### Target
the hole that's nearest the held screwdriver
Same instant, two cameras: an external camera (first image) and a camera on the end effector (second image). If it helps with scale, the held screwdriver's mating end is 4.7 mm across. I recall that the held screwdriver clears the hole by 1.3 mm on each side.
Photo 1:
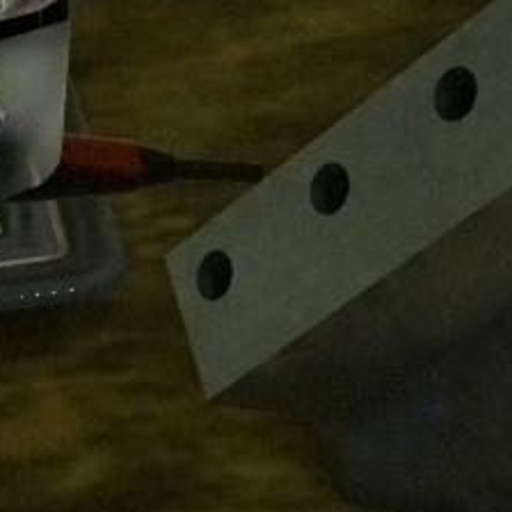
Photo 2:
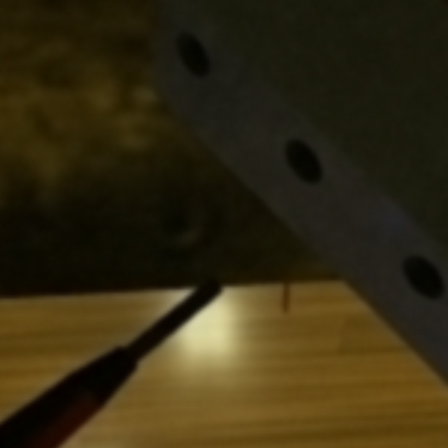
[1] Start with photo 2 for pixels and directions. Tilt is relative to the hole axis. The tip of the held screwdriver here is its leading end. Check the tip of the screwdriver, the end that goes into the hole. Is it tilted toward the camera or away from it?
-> Toward the camera
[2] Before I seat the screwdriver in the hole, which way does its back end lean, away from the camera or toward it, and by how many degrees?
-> Away from the camera, by 7 degrees.
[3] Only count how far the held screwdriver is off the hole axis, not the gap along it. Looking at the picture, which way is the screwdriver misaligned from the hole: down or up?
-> Down
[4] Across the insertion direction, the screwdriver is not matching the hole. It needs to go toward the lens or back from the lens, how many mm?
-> Toward the lens, 2.7 mm.
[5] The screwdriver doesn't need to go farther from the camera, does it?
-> No, it doesn't.
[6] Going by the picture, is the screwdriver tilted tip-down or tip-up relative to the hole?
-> tip-up
